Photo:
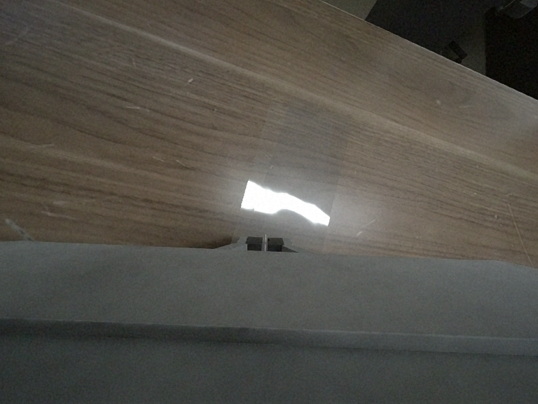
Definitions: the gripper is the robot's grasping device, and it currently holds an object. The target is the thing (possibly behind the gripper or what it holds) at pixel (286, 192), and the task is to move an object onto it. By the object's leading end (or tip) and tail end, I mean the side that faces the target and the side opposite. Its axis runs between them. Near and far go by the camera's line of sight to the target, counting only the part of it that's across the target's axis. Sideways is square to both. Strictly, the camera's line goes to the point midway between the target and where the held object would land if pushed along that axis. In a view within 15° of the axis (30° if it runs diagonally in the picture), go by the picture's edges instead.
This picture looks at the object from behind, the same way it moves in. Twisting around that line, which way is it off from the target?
Clockwise.
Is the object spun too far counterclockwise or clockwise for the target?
Clockwise
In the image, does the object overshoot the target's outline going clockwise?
Yes.
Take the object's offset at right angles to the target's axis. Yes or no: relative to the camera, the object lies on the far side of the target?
Yes
